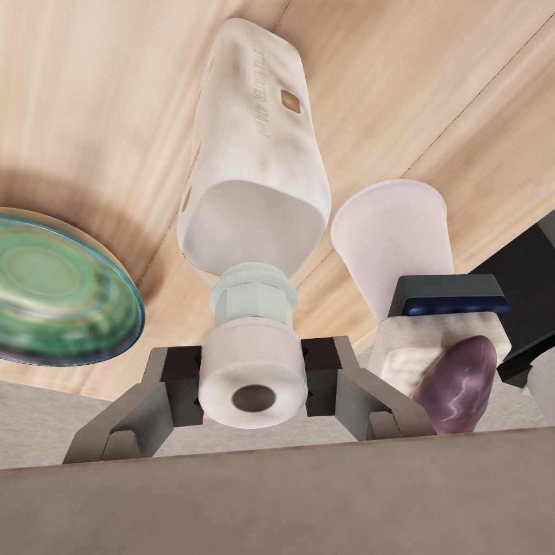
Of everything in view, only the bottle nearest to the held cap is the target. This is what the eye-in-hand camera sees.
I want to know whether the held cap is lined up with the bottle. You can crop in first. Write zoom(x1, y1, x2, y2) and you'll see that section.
zoom(170, 280, 320, 430)
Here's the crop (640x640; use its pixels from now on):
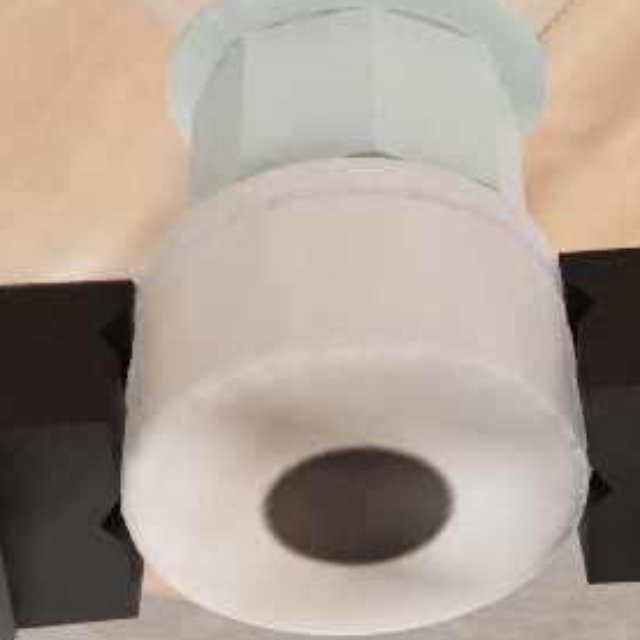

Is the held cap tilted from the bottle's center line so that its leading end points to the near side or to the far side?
Far side

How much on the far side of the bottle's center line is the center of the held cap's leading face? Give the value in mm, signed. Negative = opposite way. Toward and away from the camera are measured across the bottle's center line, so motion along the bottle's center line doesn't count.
0

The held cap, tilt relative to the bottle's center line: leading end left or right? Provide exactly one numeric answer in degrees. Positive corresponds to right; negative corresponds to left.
-1

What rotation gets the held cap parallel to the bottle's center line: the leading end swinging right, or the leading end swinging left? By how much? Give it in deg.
1° right
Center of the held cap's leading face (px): [351, 310]
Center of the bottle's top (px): [359, 254]
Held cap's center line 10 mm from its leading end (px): [355, 418]
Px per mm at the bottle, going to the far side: 7.3
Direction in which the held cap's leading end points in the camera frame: [-0.08, -0.61, 0.79]
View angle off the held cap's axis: 48°
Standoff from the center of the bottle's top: 5 mm
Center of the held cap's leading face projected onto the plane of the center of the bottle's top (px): [350, 251]
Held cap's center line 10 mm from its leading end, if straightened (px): [352, 433]
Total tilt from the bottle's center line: 10°
